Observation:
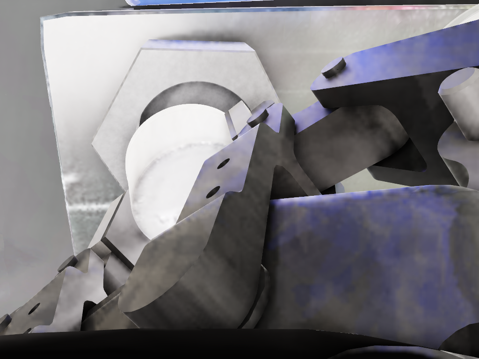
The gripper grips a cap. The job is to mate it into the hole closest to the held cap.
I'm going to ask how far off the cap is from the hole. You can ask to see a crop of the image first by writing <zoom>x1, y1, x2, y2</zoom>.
<zoom>90, 10, 330, 250</zoom>
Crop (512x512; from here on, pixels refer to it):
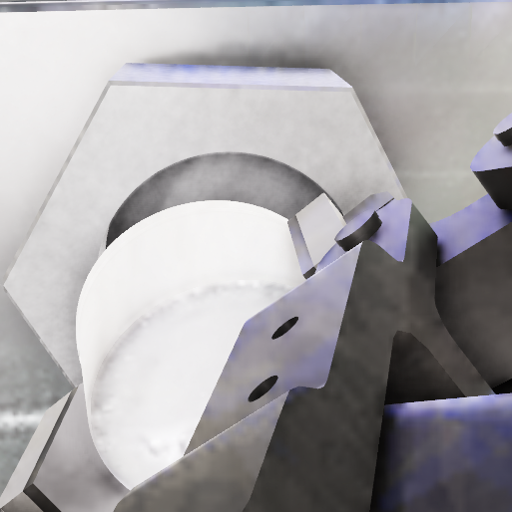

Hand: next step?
Swing the cap's back end 8° to the left and 10° toward the viewer, pivoting on its leading end. Shift the cap 3.2 mm to the right and 4.4 mm toward the viewer. Then slide it straight in.

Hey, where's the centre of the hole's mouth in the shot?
(231, 286)

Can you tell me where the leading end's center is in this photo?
(211, 323)

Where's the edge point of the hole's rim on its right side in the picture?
(363, 283)

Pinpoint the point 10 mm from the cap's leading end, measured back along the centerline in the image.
(221, 357)

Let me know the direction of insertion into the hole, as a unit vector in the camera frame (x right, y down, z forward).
[-0.10, -0.37, 0.92]

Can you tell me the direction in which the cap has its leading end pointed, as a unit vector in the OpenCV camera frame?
[-0.23, -0.52, 0.82]

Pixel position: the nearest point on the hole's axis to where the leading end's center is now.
(232, 296)

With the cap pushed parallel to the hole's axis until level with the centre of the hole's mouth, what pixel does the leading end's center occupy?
(211, 313)
